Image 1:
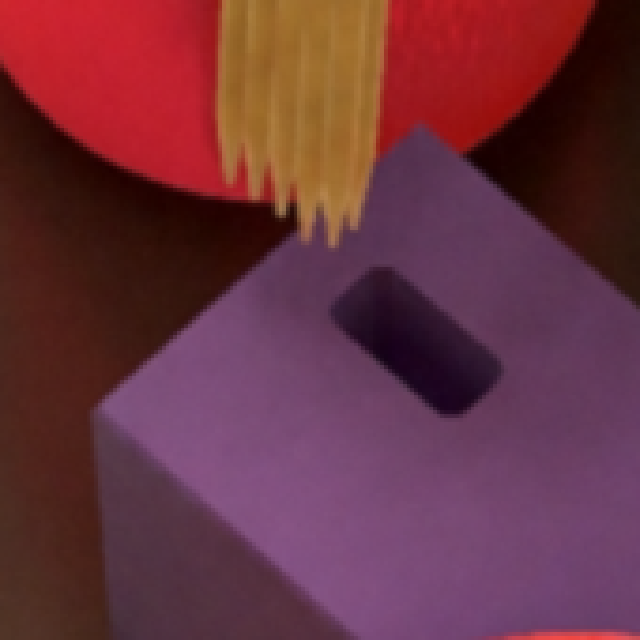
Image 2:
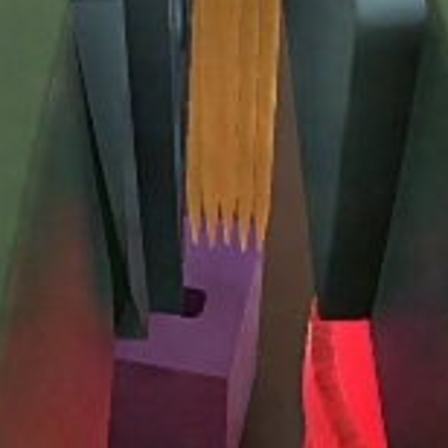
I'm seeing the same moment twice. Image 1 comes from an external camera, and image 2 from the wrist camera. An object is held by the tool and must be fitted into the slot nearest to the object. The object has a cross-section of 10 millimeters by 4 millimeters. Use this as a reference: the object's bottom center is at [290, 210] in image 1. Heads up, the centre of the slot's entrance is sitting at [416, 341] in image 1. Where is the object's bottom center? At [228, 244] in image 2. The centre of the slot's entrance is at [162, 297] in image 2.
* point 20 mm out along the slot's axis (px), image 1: [416, 181]
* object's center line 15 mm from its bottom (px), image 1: [298, 75]
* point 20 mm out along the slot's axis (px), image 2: [158, 190]
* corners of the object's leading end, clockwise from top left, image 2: [195, 234], [262, 238], [261, 254], [193, 249]
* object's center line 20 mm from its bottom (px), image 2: [229, 130]
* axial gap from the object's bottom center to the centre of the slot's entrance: 9.7 mm
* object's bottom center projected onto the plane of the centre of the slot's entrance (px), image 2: [226, 293]
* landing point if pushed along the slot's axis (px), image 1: [292, 287]
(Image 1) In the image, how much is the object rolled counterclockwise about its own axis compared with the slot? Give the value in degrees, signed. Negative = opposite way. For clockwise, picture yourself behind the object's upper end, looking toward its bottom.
6
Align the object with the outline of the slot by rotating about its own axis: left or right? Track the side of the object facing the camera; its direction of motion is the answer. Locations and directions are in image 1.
left
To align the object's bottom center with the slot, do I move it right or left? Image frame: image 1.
right
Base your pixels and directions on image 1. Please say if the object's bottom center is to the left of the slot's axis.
yes
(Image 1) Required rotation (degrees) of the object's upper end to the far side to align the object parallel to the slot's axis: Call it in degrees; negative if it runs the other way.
-3
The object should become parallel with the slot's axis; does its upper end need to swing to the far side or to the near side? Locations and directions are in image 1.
near side
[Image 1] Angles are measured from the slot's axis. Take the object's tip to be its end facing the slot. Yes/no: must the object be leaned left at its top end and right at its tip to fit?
yes
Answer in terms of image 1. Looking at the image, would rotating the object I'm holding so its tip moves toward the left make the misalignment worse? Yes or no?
Yes
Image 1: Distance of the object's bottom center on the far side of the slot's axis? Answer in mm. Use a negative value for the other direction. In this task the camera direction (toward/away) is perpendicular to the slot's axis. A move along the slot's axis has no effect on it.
4.0
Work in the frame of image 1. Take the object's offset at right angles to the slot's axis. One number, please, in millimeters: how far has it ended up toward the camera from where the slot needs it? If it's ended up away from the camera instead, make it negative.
-4.0 mm
